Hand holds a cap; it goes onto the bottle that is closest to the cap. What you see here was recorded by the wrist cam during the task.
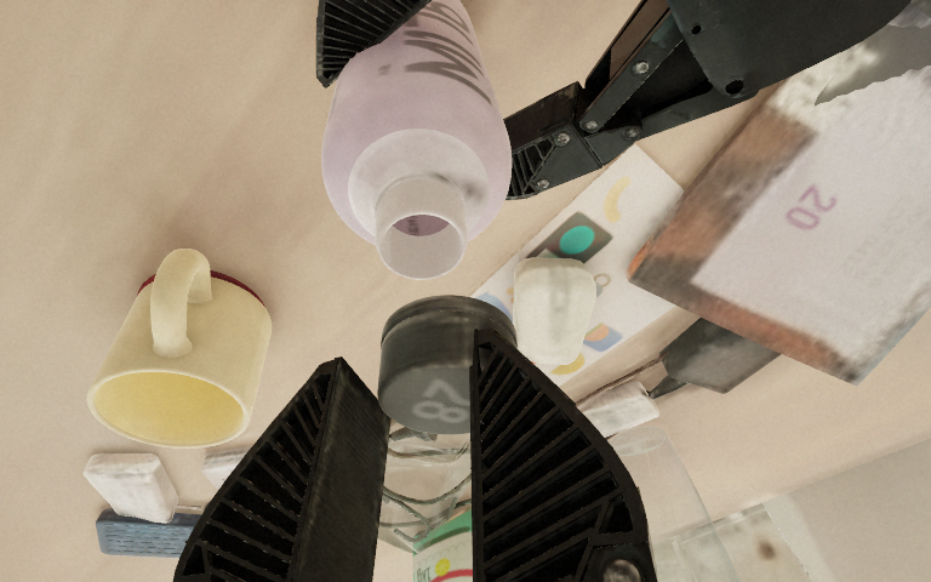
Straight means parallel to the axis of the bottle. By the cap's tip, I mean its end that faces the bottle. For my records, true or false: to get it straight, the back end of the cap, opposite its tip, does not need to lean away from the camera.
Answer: True
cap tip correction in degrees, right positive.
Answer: -5
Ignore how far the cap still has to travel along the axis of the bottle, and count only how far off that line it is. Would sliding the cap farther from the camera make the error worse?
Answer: Yes
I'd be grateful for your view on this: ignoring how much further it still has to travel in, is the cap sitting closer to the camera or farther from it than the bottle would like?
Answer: farther
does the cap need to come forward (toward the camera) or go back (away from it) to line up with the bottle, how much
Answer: forward, 2.3 mm
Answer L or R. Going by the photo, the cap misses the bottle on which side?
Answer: R
